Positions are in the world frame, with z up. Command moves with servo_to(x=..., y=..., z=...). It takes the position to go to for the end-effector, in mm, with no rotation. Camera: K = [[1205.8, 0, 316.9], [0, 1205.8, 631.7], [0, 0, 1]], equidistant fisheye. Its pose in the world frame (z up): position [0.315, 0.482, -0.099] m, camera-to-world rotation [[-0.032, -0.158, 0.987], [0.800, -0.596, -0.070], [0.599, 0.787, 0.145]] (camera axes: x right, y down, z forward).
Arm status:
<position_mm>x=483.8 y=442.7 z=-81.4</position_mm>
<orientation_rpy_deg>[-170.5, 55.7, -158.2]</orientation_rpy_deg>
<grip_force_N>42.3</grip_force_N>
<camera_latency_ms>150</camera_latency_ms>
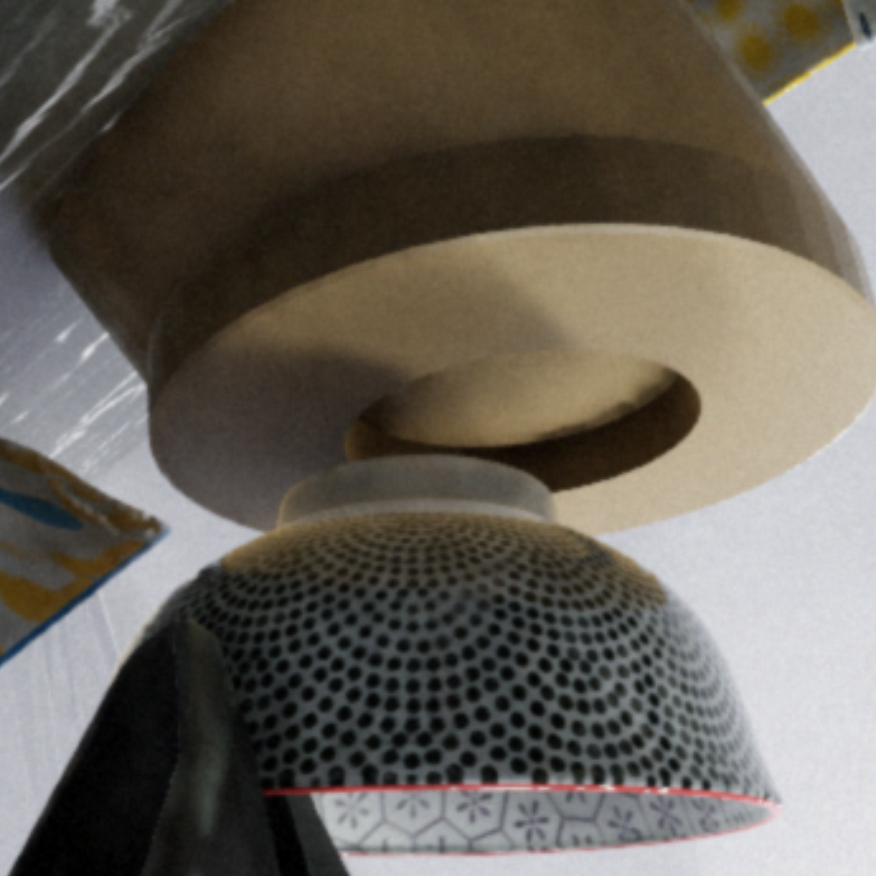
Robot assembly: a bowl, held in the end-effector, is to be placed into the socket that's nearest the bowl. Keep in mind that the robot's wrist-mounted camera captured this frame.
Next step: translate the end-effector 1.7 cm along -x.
servo_to(x=466.8, y=442.7, z=-81.4)
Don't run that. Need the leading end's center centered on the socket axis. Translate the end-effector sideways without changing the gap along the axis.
servo_to(x=477.9, y=460.4, z=-72.9)
